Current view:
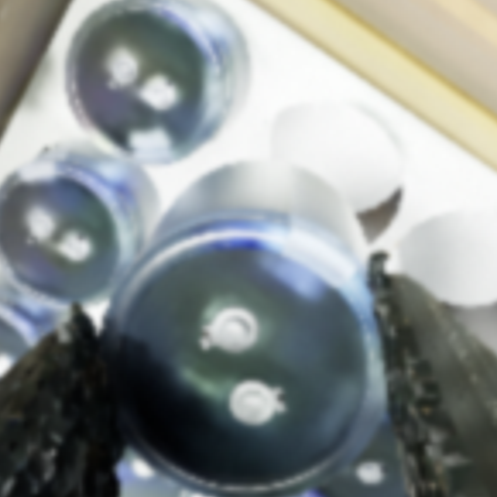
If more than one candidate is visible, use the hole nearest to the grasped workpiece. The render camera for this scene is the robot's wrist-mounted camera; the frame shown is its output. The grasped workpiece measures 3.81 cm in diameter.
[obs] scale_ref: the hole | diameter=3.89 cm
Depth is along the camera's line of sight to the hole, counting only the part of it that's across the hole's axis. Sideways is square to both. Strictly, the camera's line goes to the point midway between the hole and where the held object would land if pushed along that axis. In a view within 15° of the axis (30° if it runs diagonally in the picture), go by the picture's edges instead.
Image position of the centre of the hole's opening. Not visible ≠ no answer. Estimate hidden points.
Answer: [321, 182]
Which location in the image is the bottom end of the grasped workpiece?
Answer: [260, 263]
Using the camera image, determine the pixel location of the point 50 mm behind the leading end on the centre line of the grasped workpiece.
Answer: [244, 369]
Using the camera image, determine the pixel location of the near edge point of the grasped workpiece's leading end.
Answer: [309, 169]
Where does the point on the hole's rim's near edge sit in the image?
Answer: [360, 111]
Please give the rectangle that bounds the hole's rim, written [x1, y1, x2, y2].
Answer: [241, 102, 403, 257]
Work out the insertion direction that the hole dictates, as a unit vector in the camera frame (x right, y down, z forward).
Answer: [0.22, -0.30, 0.93]
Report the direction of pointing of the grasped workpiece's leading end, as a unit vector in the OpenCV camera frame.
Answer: [0.05, -0.19, 0.98]
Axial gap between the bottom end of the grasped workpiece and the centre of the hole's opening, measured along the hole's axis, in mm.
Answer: Hard to tell at this size: about 52 to 76 mm. A closer look would help.
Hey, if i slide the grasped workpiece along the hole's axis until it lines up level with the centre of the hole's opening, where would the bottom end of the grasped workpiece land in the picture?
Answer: [315, 168]
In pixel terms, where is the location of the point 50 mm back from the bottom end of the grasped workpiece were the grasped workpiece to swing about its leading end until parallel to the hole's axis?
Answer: [177, 407]
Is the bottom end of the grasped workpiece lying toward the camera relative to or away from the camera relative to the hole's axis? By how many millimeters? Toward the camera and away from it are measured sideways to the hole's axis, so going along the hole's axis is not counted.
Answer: toward, 2.2 mm
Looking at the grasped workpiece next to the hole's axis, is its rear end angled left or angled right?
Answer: right
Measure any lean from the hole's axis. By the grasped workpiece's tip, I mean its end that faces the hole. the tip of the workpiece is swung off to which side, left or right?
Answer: left
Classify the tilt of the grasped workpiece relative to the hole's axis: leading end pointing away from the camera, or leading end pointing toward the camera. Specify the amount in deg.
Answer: away, 11°
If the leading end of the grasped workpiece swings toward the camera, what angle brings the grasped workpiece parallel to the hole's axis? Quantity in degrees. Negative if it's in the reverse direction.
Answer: 11
